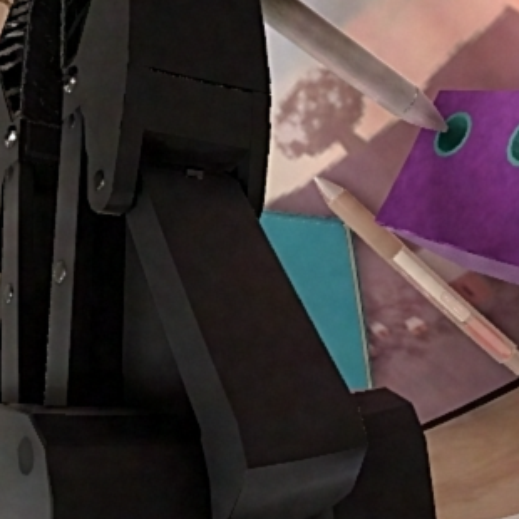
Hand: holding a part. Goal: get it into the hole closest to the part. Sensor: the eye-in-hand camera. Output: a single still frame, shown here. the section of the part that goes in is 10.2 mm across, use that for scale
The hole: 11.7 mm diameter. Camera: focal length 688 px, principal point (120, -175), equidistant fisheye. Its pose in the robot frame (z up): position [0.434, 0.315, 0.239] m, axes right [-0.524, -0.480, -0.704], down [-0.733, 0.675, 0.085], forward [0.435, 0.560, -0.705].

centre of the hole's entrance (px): (452, 133)
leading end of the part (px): (446, 129)
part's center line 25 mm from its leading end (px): (385, 86)
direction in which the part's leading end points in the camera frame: [0.80, 0.60, -0.07]
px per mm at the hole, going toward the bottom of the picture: 3.5
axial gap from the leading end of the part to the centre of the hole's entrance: 2.6 mm
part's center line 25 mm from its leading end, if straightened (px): (386, 90)
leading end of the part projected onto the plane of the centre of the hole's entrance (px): (452, 133)
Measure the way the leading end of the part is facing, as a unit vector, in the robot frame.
[-0.88, -0.02, -0.47]
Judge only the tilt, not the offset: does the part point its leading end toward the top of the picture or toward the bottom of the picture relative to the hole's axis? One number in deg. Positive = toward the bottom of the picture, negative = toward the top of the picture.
2
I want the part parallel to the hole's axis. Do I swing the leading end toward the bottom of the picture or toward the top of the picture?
up
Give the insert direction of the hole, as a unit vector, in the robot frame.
[-0.85, 0.00, -0.52]
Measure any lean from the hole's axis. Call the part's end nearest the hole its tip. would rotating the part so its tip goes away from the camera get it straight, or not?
yes
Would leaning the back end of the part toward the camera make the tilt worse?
No
